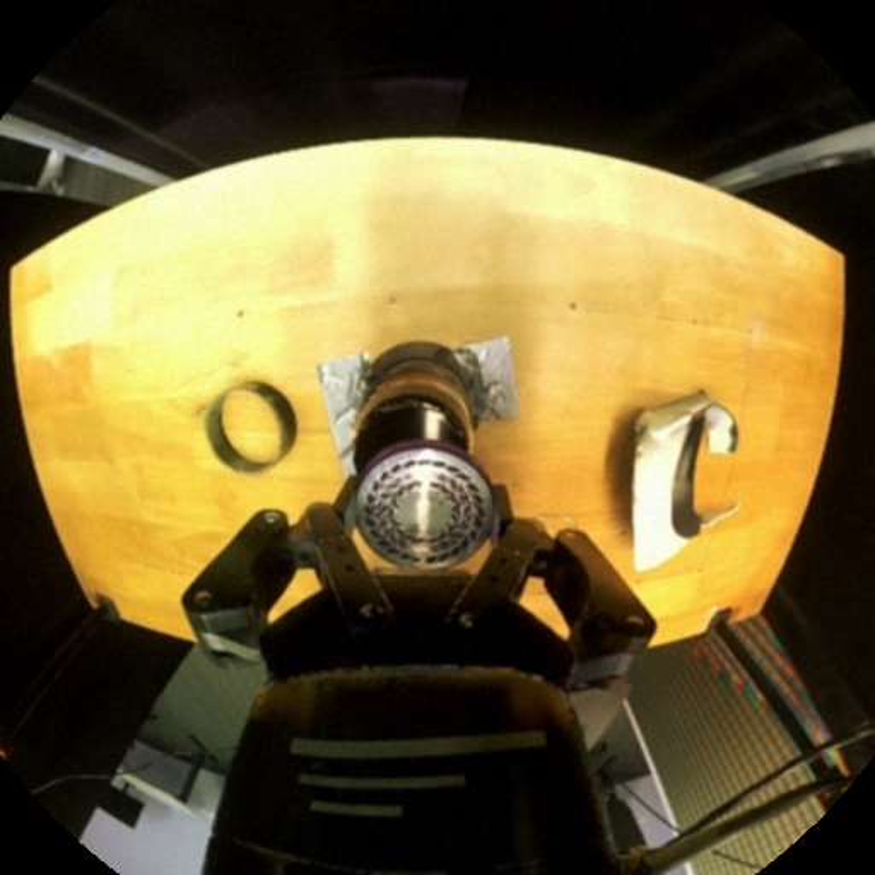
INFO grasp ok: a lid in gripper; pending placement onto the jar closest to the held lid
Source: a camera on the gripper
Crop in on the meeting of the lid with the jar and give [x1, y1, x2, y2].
[260, 340, 530, 610]
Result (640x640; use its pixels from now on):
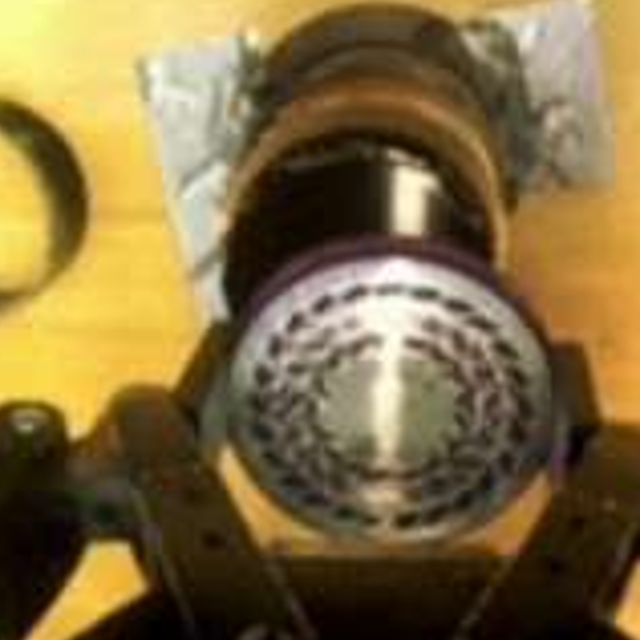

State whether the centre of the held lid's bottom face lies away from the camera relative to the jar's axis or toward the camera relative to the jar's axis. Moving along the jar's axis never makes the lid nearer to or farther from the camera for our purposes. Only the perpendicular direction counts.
away

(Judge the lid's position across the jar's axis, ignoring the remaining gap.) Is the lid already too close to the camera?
No

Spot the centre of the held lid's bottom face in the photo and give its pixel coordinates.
(390, 392)

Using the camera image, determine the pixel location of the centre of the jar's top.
(356, 290)

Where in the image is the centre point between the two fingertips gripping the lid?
(391, 360)

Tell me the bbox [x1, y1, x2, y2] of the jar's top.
[220, 154, 495, 411]

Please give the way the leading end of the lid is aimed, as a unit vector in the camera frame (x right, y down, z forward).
[-0.01, -0.28, 0.96]

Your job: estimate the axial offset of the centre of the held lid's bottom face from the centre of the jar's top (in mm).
21 mm

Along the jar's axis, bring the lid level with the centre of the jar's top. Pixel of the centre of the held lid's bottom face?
(393, 346)

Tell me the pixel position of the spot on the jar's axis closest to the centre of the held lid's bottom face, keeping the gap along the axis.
(349, 332)

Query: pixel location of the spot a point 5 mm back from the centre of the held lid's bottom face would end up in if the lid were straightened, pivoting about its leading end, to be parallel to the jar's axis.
(390, 405)
